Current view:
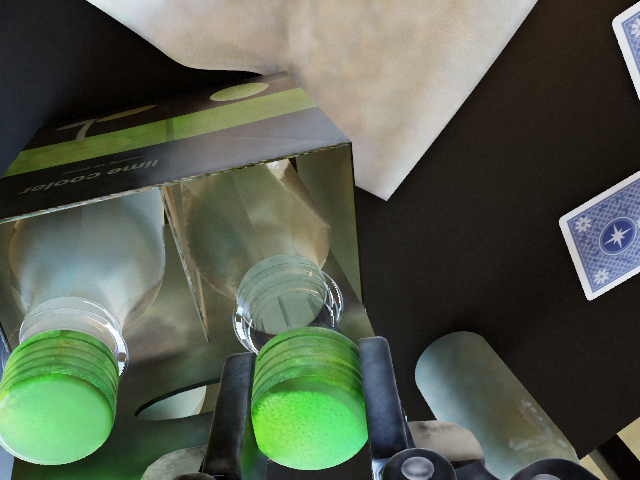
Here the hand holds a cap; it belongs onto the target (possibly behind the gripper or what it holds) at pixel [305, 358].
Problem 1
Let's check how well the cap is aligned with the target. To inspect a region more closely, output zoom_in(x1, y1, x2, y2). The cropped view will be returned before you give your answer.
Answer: zoom_in(200, 260, 390, 450)
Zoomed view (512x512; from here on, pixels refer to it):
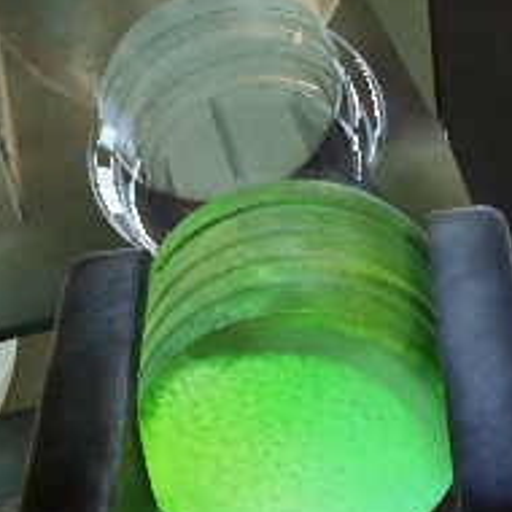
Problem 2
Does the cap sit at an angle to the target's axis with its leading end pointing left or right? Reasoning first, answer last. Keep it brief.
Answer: Leading end at (296, 303)
10 mm back along its center line: (297, 383)
If it were straight, that would be at (323, 378)
The difference has a component of 26.1 px left
At about 12.7 px/mm, that's 26.1 / 12.7 = 2.1 mm
Its back end leans asin(2.1 / 10) = 12° that way, so its leading end points right
=> right
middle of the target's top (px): (283, 266)
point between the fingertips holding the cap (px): (302, 319)
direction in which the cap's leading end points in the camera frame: [-0.02, -0.44, 0.90]
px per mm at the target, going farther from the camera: 9.3
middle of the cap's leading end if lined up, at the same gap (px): (295, 301)
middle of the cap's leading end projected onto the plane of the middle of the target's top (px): (284, 269)
